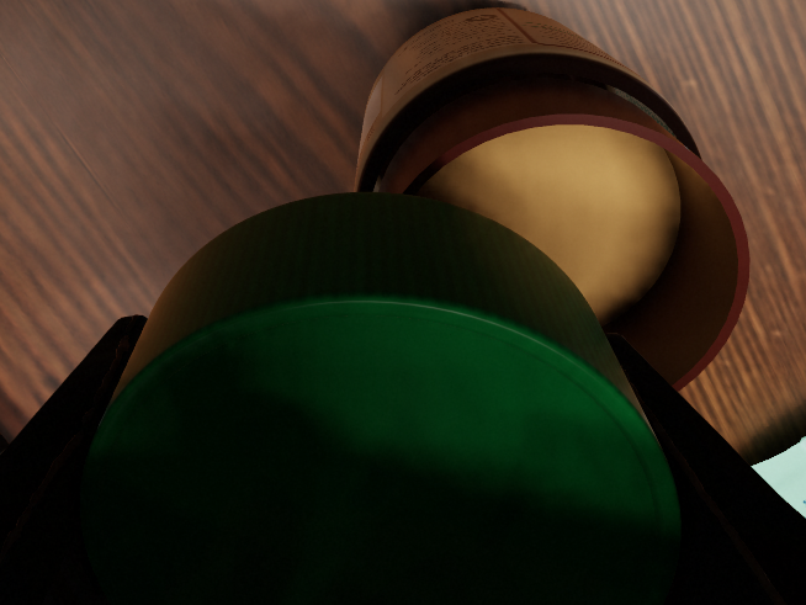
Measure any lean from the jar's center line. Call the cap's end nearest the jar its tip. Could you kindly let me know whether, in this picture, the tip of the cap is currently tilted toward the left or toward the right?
The tip is tilted toward the left.
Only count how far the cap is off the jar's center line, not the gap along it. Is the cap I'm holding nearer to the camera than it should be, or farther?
It's farther than it should be.
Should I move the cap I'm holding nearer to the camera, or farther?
I should move it nearer.
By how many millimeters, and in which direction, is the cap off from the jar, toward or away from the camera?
2 mm away from the camera
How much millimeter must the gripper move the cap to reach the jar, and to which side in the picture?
31 mm to the right
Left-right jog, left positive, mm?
-31 mm
